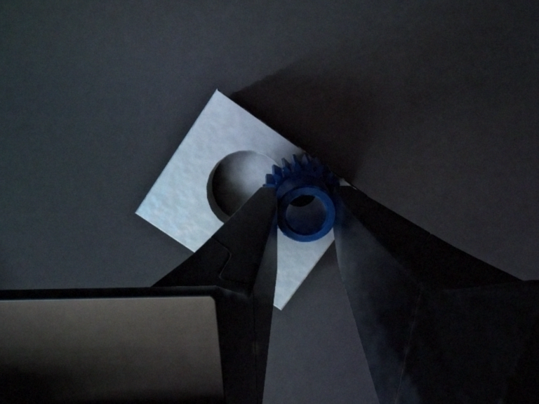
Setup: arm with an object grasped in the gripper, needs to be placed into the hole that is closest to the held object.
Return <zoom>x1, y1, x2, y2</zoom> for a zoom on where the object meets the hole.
<zoom>100, 10, 430, 340</zoom>
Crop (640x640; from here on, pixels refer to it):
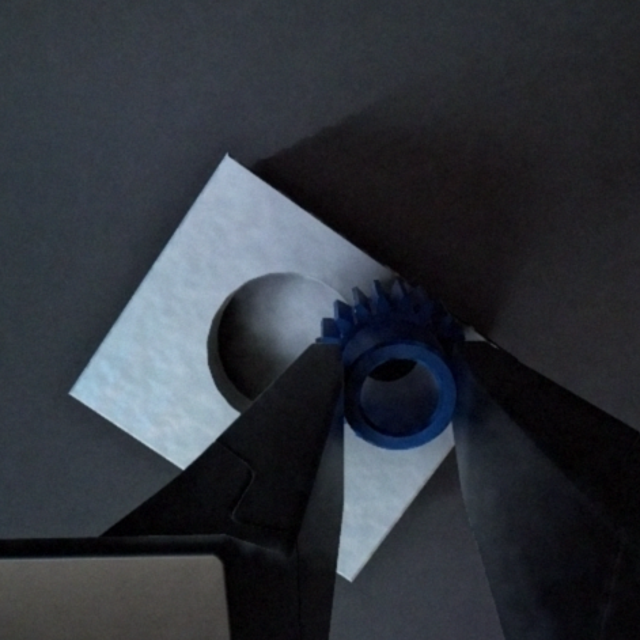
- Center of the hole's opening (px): (285, 351)
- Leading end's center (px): (387, 350)
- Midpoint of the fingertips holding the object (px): (386, 378)
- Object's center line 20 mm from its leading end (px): (399, 396)
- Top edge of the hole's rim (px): (284, 271)
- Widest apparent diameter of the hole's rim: 157 px
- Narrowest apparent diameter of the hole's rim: 154 px
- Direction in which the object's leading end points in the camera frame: [-0.01, -0.33, 0.94]
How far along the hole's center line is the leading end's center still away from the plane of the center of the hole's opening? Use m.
Can't tell exactly from nearly end-on: probably 0.0000 to 0.0130 m. A side view would help.
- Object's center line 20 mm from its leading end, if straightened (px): (397, 370)
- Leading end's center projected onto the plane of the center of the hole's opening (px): (385, 346)
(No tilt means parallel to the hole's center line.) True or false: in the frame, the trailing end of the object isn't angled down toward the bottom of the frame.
False
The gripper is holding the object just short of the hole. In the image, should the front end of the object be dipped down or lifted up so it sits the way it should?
down
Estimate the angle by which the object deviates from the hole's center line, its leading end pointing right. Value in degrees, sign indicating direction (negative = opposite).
-1
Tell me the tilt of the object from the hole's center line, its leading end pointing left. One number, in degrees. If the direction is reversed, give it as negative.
1
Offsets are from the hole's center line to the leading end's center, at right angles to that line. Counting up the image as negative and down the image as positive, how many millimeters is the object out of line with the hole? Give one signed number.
-0.7 mm
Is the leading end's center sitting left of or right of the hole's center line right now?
Right
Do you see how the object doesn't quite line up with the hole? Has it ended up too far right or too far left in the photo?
It's ended up too far right.
